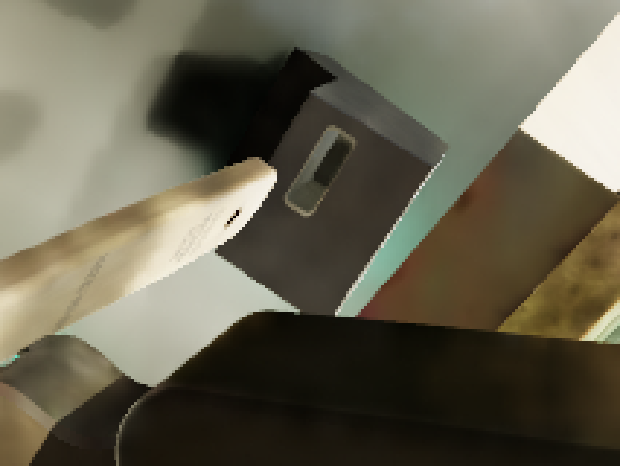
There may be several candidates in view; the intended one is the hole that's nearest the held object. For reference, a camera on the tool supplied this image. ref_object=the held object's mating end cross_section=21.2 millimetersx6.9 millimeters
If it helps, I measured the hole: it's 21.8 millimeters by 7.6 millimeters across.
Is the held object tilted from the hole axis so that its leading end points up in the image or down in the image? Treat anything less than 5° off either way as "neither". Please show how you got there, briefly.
Leading end at (252, 192)
50 mm back along its center line: (166, 236)
If it were straight, that would be at (182, 240)
The difference has a component of 2.7 px up in the image
At about 4.95 px/mm, that's 2.7 / 4.95 = 0.5 mm
Its rear end leans asin(0.5 / 50) = 1° that way, so its leading end points down in the image
So: neither
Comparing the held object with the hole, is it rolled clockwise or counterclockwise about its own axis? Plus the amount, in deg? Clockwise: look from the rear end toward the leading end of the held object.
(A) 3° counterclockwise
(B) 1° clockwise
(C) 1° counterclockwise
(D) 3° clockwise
D
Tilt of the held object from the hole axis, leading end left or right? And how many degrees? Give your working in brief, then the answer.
Leading end at (252, 192)
50 mm back along its center line: (166, 236)
If it were straight, that would be at (182, 240)
The difference has a component of 16.4 px left
At about 4.84 px/mm, that's 16.4 / 4.84 = 3.4 mm
Its rear end leans asin(3.4 / 50) = 4° that way, so its leading end points right
So: 4° right
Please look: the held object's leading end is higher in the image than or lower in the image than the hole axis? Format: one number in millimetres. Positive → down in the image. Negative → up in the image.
2.2
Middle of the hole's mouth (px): (319, 171)
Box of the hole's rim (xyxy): [285, 127, 355, 215]
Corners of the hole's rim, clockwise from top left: (329, 127), (355, 143), (310, 215), (285, 198)
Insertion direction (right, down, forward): [0.41, -0.17, 0.89]
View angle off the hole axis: 16°
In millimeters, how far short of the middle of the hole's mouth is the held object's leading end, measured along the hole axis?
Unclear at this size: roughly 16 to 43 mm. A closer look would help.
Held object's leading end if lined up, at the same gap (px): (300, 187)
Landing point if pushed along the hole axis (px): (275, 176)
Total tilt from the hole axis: 4°
